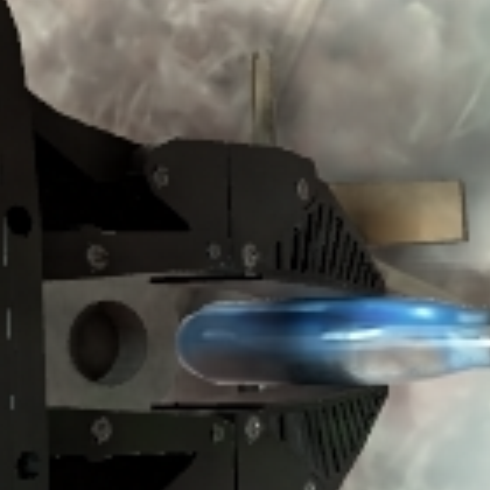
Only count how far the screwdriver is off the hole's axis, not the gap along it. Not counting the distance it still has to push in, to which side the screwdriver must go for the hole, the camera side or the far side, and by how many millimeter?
To the camera side, 3.0 mm.

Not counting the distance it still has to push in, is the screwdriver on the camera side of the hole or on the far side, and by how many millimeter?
On the far side, 3.0 mm.

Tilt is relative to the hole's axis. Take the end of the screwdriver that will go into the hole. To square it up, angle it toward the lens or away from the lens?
Away from the lens
